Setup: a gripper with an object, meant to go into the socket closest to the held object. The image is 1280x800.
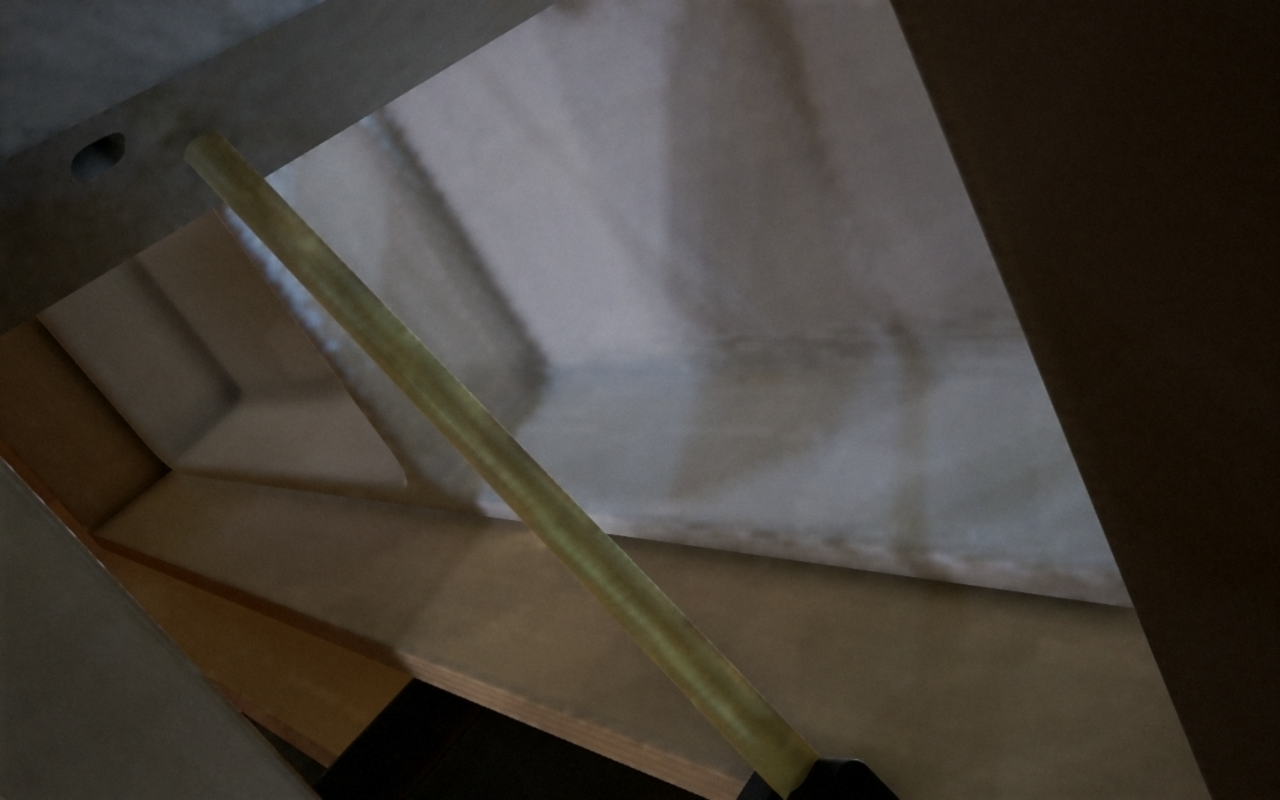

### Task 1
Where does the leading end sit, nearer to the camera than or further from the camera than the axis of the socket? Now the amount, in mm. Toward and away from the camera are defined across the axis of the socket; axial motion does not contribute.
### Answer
7.7 mm further
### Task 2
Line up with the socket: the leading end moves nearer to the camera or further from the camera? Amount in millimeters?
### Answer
7.7 mm nearer
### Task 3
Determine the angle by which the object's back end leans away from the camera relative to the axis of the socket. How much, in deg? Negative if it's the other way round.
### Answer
+5
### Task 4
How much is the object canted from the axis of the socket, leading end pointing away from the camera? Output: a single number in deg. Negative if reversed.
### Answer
-5
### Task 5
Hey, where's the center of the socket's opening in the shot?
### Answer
(98, 157)
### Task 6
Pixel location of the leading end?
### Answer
(200, 144)
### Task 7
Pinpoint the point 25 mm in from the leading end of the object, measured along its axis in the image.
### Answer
(373, 326)
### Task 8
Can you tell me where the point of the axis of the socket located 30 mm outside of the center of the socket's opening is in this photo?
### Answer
(327, 390)
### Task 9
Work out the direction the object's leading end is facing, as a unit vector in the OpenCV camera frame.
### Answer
[-0.67, -0.73, -0.12]
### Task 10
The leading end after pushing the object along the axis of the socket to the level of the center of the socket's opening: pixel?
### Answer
(188, 132)
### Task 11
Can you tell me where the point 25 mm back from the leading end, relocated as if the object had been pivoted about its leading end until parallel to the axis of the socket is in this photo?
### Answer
(373, 321)
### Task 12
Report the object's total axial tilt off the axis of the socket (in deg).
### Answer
5
